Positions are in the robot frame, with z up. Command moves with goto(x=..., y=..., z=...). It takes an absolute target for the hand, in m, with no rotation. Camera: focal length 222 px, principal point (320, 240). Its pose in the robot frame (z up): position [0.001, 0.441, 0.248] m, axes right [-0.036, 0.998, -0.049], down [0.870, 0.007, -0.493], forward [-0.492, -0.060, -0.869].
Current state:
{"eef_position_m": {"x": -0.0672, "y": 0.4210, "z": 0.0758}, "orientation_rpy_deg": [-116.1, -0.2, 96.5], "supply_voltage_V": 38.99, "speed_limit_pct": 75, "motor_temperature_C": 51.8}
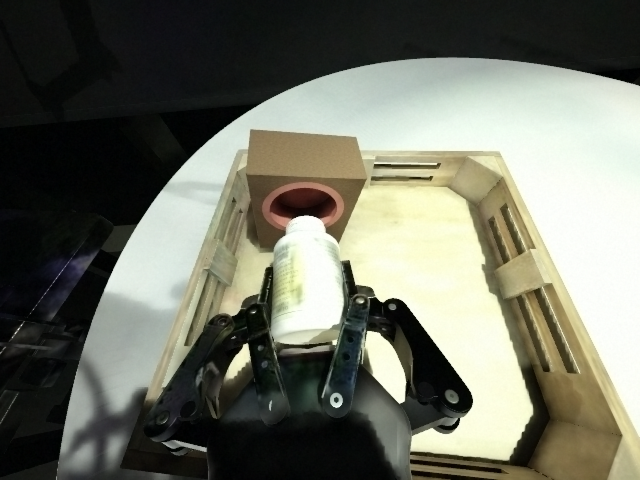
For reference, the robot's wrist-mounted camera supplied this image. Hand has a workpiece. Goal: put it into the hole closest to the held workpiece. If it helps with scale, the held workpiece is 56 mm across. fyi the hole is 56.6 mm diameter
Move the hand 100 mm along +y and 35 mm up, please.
goto(x=-0.0672, y=0.5210, z=0.1108)
